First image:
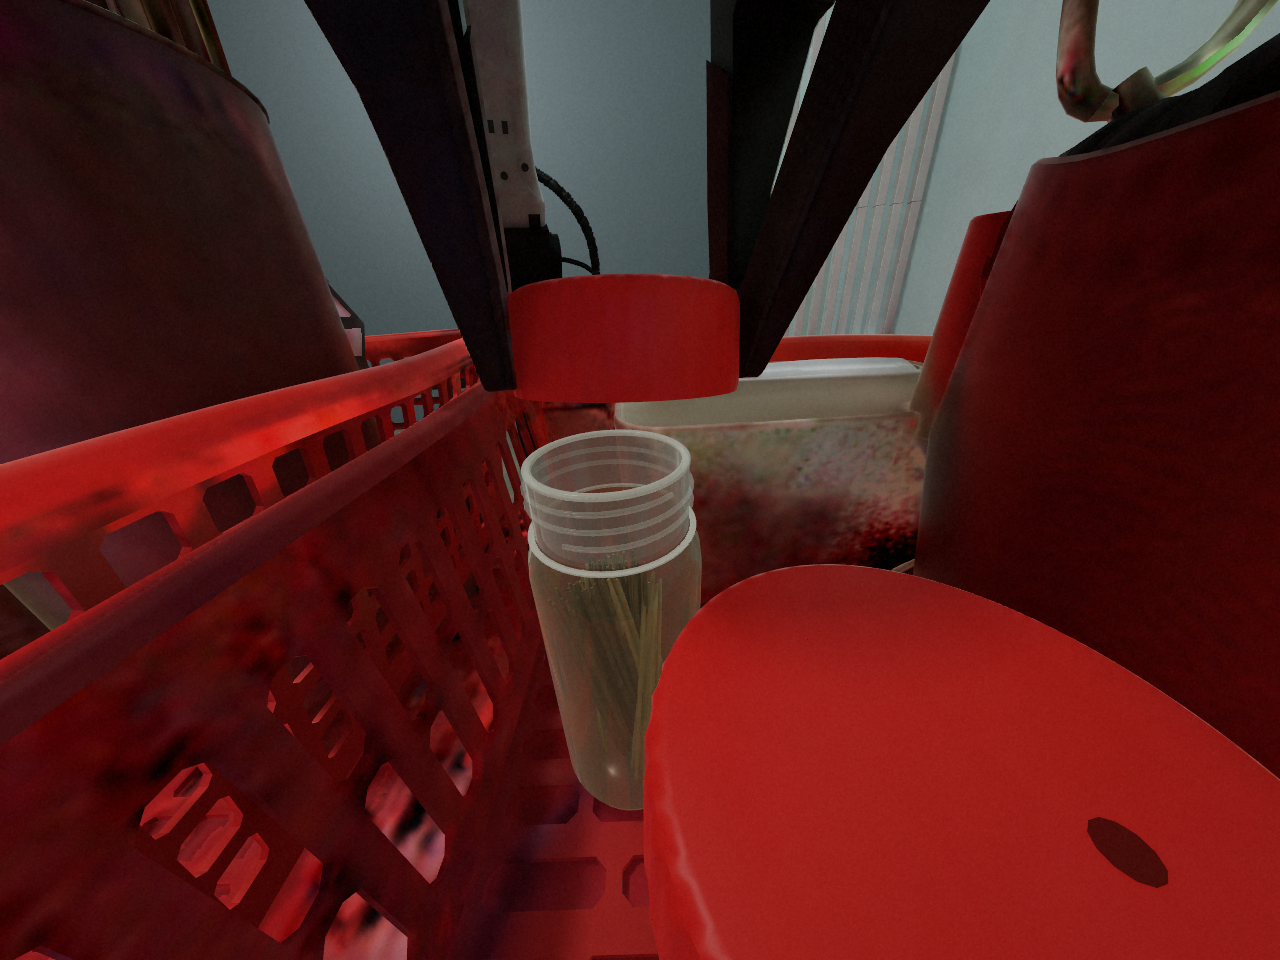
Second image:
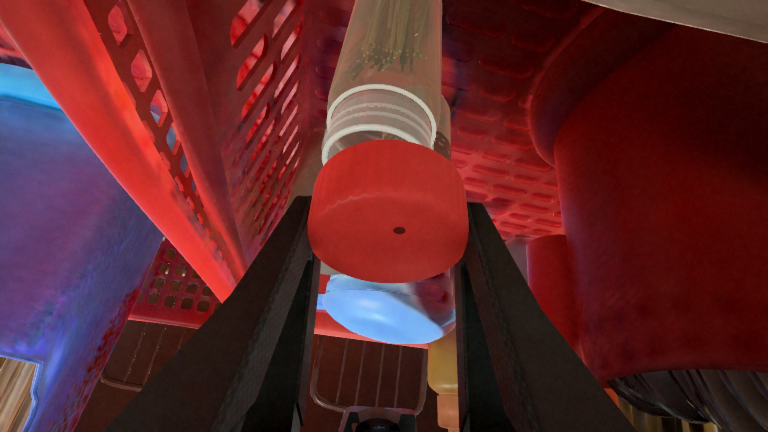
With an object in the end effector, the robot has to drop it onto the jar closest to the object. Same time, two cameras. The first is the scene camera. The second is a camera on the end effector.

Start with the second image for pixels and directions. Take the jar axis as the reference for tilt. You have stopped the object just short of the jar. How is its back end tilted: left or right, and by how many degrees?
Right, 2°
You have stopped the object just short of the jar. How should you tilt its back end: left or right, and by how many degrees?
Left, 2°
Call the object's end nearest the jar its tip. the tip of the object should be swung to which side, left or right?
right
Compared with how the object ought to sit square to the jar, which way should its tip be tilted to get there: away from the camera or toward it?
Toward it
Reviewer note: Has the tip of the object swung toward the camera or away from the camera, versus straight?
The tip has swung 8° away from the camera.
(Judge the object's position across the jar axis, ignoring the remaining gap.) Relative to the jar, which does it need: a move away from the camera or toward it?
away
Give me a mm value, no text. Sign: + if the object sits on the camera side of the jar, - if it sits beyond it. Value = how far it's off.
2.3
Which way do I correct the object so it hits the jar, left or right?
left
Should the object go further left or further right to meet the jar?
left
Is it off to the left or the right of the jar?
right
